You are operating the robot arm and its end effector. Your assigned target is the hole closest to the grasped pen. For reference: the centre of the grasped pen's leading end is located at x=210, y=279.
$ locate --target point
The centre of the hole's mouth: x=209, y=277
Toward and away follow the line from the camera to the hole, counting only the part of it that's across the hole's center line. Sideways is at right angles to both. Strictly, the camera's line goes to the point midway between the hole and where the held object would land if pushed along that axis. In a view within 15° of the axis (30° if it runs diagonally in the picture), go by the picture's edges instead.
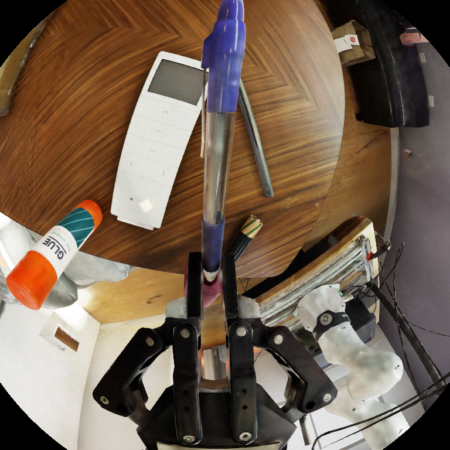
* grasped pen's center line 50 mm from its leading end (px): x=212, y=228
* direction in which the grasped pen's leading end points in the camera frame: [-0.08, 0.71, 0.70]
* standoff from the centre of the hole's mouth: 4 mm
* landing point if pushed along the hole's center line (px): x=209, y=281
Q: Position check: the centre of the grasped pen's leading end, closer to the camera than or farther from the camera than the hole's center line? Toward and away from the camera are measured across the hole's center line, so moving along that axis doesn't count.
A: closer
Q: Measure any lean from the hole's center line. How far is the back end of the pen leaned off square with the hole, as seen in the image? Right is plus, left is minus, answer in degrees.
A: -14°
